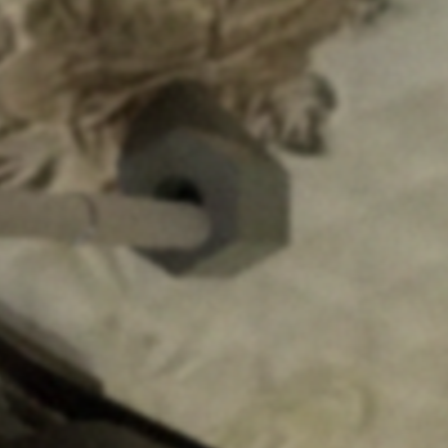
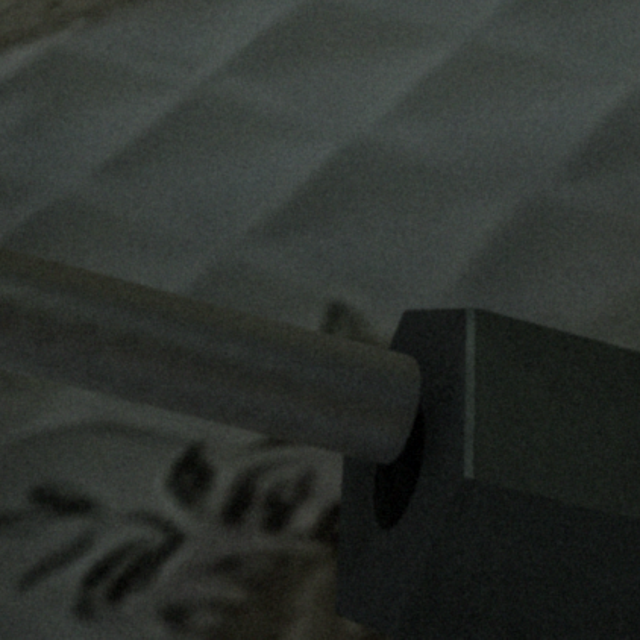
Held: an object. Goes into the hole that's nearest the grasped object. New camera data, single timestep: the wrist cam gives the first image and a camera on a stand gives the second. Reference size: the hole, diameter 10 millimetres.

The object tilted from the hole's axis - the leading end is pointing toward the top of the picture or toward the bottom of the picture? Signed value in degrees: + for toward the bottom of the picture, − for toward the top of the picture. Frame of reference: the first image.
0
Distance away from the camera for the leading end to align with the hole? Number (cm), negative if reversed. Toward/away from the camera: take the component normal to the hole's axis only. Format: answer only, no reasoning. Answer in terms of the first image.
+0.42
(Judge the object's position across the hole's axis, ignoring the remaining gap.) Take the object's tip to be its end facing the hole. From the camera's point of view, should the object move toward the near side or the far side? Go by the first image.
Toward the far side.
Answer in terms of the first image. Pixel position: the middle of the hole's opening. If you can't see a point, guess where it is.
(176, 202)
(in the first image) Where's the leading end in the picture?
(189, 226)
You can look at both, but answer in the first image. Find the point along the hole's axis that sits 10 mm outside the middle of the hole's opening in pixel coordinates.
(155, 199)
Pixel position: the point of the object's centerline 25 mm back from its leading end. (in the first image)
(135, 222)
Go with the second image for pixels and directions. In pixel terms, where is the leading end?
(397, 410)
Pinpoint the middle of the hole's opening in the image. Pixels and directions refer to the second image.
(398, 464)
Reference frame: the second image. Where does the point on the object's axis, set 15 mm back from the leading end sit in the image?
(209, 361)
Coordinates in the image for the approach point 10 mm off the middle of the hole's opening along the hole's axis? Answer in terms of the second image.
(277, 434)
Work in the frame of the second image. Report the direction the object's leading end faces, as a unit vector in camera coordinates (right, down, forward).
[0.92, 0.28, 0.28]
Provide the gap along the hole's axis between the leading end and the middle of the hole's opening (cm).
0.26
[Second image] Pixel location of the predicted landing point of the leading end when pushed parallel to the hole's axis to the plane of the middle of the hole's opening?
(429, 418)
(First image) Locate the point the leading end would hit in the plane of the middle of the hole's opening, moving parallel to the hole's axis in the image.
(194, 226)
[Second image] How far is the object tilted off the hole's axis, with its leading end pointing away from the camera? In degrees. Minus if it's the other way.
0
